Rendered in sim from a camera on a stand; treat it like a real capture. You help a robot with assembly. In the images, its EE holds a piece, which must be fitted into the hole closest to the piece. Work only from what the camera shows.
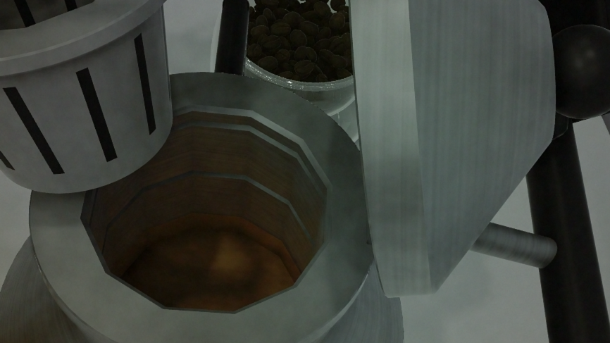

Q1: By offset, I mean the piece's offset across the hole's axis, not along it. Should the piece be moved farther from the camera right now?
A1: No
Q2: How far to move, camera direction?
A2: 15 mm toward the camera.
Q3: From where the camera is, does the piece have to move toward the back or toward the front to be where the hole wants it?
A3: front
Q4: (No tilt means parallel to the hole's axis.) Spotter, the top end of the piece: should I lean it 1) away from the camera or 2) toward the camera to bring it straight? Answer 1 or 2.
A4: 2
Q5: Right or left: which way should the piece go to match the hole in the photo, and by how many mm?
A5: Right, 23 mm
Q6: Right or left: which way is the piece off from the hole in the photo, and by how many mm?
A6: Left, 23 mm
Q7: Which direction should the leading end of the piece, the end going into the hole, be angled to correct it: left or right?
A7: left
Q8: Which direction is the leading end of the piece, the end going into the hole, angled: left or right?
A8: right
